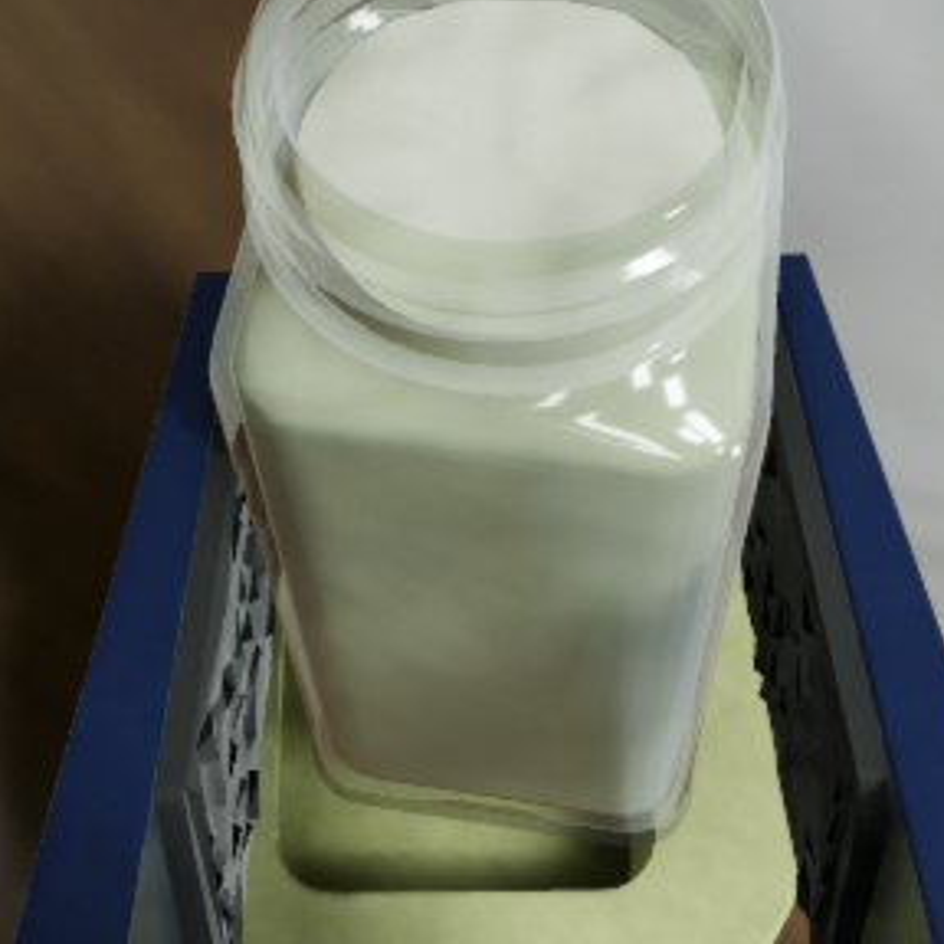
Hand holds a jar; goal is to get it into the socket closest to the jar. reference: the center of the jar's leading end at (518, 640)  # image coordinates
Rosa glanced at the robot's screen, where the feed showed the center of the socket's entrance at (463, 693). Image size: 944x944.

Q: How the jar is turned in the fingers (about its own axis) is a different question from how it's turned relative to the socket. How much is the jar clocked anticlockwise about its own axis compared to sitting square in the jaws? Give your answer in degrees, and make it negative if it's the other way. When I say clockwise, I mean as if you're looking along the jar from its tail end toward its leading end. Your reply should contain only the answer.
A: -10
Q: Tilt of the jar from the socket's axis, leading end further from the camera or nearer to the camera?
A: nearer
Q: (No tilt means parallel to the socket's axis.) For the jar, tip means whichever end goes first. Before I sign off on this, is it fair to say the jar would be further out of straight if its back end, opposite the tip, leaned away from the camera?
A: Yes
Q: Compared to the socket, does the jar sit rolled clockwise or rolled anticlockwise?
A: clockwise
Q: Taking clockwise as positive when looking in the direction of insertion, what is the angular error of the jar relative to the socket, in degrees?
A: 11°
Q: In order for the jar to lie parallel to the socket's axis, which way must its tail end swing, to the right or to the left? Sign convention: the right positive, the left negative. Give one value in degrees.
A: 8
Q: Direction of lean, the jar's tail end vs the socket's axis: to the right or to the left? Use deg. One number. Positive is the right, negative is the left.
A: -8
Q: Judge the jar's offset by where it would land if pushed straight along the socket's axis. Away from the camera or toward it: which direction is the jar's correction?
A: Toward the camera.
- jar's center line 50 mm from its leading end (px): (515, 418)
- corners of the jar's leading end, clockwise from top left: (375, 456), (713, 500), (686, 857), (301, 795)
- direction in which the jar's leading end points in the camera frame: [0.03, 0.63, 0.78]
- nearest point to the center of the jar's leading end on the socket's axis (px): (467, 678)
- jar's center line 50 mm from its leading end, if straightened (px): (579, 462)
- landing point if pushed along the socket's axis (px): (513, 656)
